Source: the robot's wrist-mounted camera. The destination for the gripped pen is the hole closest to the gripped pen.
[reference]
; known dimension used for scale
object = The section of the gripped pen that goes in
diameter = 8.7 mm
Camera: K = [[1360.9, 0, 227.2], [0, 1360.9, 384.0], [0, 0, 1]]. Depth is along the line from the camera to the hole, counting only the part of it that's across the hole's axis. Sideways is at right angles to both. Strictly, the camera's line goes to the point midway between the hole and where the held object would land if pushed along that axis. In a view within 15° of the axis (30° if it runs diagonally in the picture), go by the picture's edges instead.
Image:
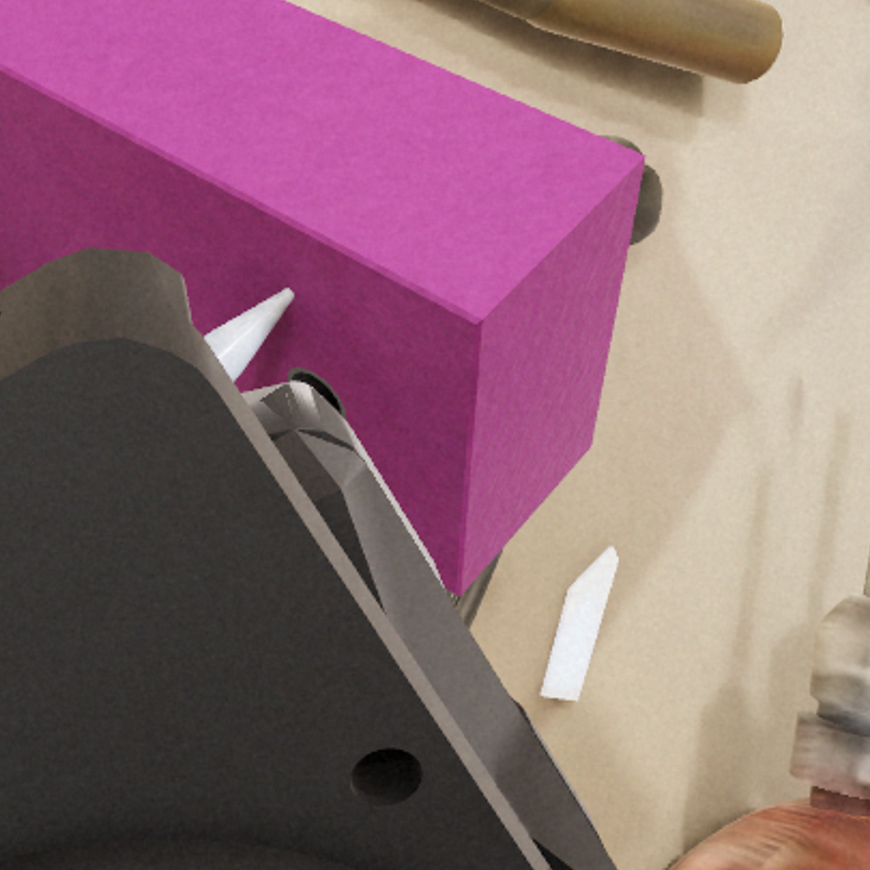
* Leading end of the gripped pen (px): (290, 292)
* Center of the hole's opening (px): (316, 397)
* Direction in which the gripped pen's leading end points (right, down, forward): [0.68, -0.64, 0.36]
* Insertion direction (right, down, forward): [0.66, -0.61, 0.44]
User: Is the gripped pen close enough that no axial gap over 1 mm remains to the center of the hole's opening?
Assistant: Yes
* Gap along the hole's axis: 0.4 mm
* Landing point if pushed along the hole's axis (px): (291, 291)
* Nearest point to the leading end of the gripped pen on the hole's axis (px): (314, 399)
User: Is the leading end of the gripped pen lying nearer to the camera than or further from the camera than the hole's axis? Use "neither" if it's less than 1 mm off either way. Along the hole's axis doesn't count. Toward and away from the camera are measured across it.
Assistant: Nearer
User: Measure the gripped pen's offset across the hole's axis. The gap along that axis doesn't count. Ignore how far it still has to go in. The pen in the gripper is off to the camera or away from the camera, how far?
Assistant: To the camera, 15.9 mm.
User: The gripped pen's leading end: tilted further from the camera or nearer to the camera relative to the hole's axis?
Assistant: Nearer
